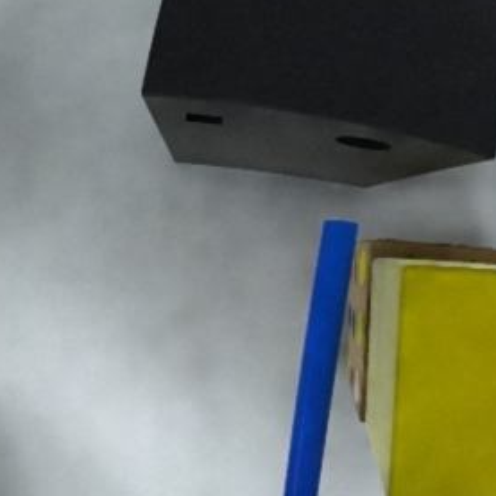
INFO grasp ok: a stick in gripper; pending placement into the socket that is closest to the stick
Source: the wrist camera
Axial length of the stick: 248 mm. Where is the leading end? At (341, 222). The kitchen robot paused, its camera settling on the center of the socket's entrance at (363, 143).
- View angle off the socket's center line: 78°
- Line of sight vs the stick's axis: 79°
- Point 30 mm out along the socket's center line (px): (343, 274)
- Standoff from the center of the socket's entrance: 18.5 mm
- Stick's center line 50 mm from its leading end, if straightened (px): (311, 431)
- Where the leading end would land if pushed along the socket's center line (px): (353, 143)
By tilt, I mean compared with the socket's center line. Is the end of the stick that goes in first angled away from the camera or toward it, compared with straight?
away
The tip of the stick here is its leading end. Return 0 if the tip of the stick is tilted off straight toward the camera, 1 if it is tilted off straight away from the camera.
1
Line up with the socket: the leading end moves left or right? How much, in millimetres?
Right, 2.2 mm
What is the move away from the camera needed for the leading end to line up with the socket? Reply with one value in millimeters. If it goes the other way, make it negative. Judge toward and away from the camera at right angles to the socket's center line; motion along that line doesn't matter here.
-2.1
